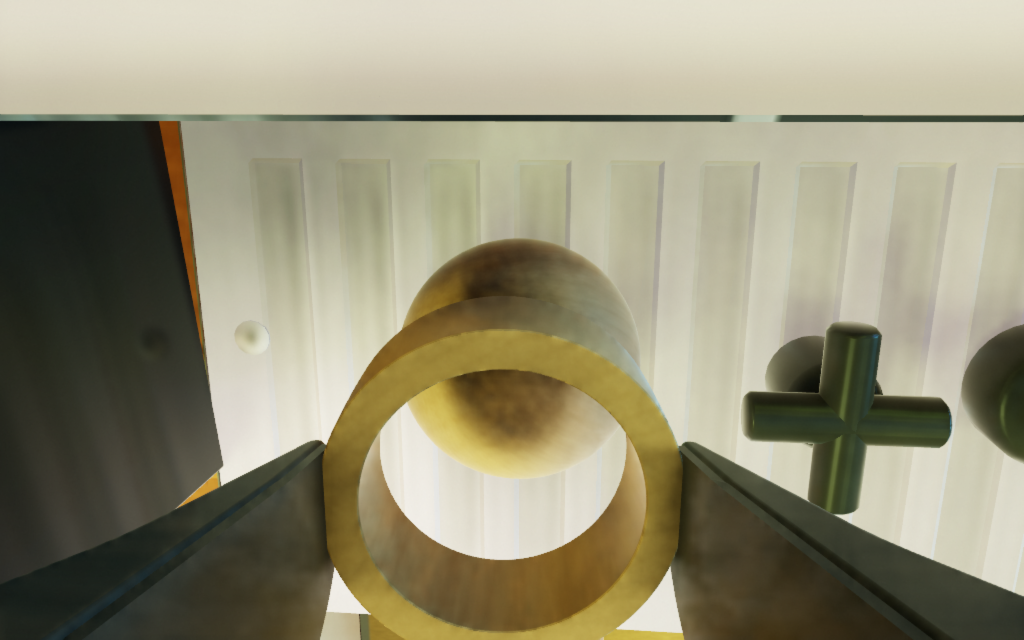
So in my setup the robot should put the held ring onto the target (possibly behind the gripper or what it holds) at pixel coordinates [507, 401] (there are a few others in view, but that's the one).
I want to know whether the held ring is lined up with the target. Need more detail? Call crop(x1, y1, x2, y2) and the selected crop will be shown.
crop(310, 140, 810, 640)
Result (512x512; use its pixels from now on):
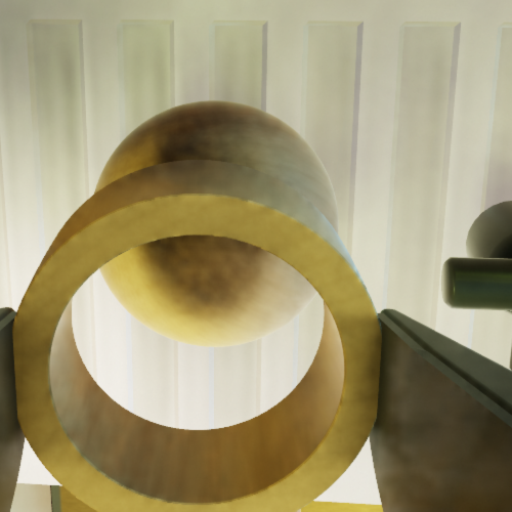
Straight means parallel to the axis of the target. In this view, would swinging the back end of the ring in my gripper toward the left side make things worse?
No
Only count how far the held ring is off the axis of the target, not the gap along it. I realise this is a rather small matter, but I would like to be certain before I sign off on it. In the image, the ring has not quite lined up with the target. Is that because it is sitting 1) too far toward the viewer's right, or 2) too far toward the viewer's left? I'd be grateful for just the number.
1
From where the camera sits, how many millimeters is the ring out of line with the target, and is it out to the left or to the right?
0.9 mm, to the right
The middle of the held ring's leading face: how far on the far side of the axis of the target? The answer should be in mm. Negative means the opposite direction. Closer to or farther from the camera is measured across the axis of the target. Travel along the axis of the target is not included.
0.9
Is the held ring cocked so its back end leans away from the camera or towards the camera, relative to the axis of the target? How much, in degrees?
2° towards
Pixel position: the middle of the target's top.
(202, 267)
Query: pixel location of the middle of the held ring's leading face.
(197, 317)
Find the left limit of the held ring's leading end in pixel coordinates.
(37, 284)
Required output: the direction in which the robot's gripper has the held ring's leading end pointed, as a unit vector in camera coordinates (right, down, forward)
[-0.01, -0.25, 0.97]
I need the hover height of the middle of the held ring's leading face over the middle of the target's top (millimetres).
14.2
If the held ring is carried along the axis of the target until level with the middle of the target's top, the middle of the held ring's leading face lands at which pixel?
(207, 274)
